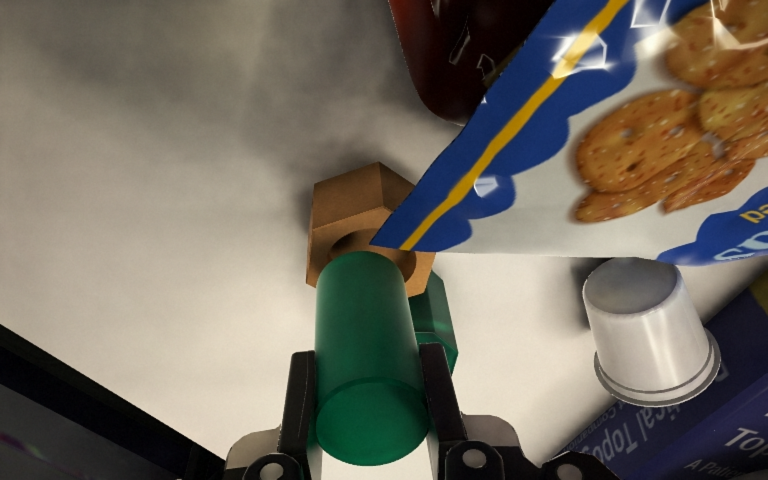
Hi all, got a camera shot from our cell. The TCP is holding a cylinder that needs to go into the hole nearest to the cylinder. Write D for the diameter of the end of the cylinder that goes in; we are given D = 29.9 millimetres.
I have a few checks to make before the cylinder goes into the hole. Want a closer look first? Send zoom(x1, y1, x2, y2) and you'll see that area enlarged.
zoom(140, 80, 540, 480)
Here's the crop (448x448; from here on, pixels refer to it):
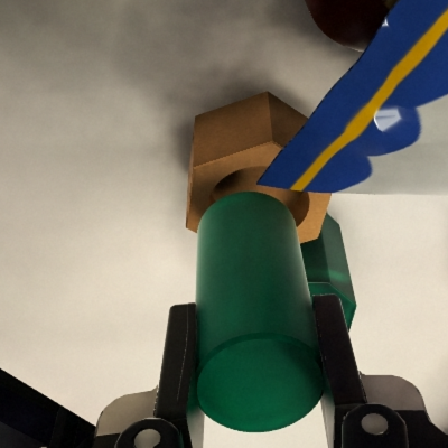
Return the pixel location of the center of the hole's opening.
[259, 205]
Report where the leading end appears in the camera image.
[247, 233]
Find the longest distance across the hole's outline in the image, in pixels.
102 px
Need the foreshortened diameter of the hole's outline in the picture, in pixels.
75 px
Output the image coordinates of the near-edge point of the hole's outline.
[257, 166]
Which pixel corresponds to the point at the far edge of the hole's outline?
[260, 241]
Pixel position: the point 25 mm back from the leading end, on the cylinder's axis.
[250, 283]
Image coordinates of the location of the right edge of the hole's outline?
[310, 202]
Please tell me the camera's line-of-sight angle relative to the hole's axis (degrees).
43°
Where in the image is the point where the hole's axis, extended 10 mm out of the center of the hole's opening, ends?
[260, 228]
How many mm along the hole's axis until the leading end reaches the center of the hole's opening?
11.3 mm
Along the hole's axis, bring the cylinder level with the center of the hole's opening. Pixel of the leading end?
[245, 207]
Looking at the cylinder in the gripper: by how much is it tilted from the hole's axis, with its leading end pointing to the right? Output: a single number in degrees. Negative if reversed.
-1
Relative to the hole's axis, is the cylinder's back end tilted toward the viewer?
Yes
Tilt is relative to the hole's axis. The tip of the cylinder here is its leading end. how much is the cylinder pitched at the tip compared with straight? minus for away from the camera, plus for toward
-13°
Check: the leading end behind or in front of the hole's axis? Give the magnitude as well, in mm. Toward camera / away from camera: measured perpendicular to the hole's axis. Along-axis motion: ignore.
Behind, 0.5 mm
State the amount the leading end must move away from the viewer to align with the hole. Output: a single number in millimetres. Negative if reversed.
-0.5
